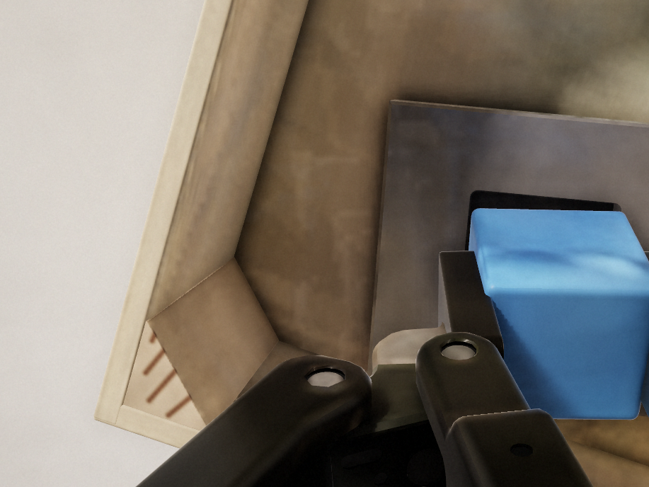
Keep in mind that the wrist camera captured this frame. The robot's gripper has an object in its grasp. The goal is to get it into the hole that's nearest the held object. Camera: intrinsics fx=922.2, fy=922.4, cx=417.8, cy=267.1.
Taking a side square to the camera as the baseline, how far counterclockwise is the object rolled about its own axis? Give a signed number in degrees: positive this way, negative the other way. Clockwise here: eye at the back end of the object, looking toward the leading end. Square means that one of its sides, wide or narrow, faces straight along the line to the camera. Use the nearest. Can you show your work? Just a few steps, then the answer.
Across its leading end, its midline runs from [466, 269] to [614, 272]
Square to the camera, that would run from [468, 291] to [614, 249]
So it's rolled about 20° clockwise
Answer: -20
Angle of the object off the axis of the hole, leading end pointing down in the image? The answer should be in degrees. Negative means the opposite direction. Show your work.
Leading end at [540, 270]
20 mm back along its center line: [557, 327]
If it were straight, that would be at [549, 293]
The difference has a component of 35.3 px down in the image
At about 5.52 px/mm, that's 35.3 / 5.52 = 6.4 mm
Its back end leans asin(6.4 / 20) = 19° that way, so its leading end points up in the image
Answer: -19
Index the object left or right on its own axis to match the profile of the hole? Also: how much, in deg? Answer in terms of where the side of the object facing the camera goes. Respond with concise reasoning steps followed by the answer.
Across its leading end, its midline runs from [466, 269] to [614, 272]
Matched to the hole, that would run from [466, 266] to [614, 274]
So it's rolled about 2° left
Answer: Right, 2°
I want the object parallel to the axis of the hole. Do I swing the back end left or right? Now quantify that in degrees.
Left, 5°
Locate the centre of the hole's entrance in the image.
[538, 266]
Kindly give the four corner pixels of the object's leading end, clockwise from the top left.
[471, 205], [625, 208], [604, 330], [461, 328]
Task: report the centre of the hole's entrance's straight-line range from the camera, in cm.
18.8 cm
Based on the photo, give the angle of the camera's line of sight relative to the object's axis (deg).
32°
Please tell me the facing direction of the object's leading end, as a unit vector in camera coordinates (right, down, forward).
[-0.04, -0.50, 0.86]
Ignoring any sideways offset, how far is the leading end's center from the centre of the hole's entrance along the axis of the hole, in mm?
Unclear when looking along the axis: about 0 to 13 mm. A side view would help.
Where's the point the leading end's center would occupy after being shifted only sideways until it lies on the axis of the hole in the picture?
[540, 272]
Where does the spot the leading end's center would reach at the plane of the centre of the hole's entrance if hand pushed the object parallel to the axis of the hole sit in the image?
[538, 265]
